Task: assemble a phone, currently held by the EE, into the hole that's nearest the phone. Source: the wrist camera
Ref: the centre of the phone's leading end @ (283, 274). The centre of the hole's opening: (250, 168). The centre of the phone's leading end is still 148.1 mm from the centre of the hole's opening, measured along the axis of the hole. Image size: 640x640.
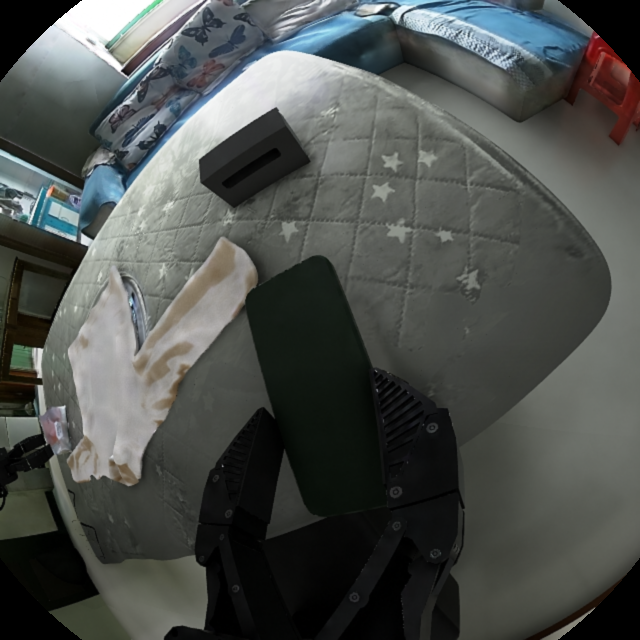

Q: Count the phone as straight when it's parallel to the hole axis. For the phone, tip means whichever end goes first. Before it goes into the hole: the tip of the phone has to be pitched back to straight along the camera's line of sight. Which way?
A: Toward the lens

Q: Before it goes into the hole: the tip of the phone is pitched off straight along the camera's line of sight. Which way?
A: Away from the lens

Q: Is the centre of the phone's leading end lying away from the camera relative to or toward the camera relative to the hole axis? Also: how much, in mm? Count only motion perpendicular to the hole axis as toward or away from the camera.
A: 26.1 mm toward

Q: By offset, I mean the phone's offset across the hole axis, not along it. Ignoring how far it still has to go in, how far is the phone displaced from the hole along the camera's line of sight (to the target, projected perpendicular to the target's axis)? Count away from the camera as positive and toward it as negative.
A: -26.1 mm

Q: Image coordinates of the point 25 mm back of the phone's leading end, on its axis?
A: (293, 306)

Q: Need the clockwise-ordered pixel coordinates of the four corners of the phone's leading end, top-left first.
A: (246, 290), (316, 252), (322, 257), (254, 294)

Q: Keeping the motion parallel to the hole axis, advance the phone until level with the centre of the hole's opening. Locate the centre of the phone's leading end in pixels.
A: (247, 149)

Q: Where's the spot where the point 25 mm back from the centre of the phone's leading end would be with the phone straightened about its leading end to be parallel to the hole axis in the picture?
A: (293, 307)
